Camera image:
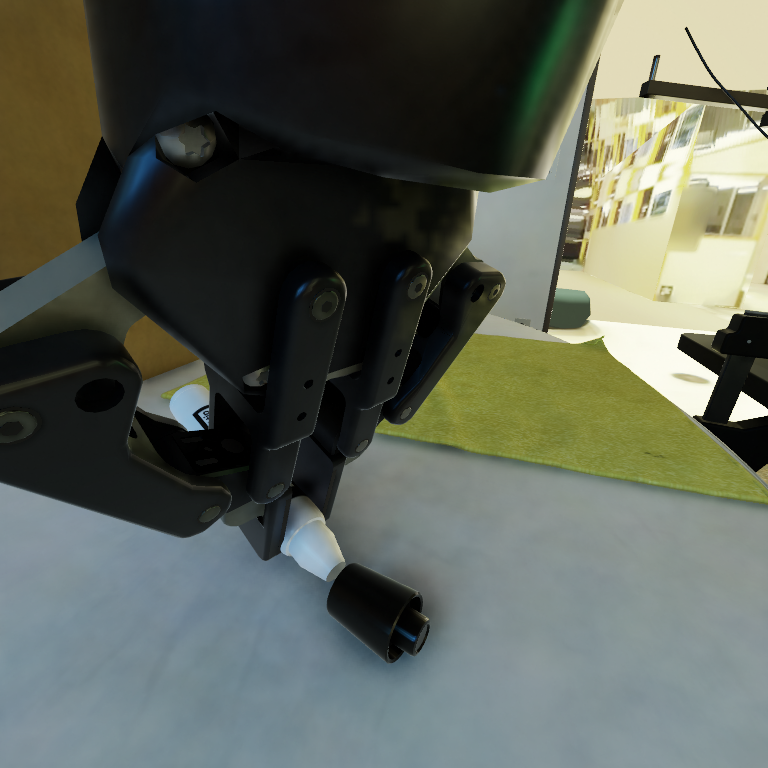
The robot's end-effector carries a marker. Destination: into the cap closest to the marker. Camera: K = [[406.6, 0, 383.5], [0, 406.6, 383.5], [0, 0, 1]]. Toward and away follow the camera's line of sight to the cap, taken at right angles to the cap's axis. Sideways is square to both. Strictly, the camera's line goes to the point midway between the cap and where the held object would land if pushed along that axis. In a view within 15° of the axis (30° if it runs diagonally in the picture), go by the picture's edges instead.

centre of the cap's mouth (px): (344, 588)
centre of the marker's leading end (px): (336, 571)
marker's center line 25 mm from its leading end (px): (291, 520)
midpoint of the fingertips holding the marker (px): (282, 518)
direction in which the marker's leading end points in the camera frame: [0.69, 0.49, -0.54]
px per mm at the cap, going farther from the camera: 1.4
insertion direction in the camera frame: [0.82, 0.23, -0.52]
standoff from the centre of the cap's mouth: 5.5 mm
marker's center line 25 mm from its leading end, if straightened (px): (282, 538)
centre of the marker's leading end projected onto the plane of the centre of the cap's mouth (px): (349, 579)
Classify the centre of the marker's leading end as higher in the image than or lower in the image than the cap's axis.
higher
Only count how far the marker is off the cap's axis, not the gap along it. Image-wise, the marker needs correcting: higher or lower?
Lower
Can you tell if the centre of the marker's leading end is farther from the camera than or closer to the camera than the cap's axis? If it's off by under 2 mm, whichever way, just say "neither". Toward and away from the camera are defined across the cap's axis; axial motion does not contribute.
neither
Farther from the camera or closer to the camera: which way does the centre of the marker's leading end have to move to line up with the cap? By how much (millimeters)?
0.5 mm closer
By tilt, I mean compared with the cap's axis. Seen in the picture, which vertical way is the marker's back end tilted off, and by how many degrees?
Up, 15°
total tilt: 16°
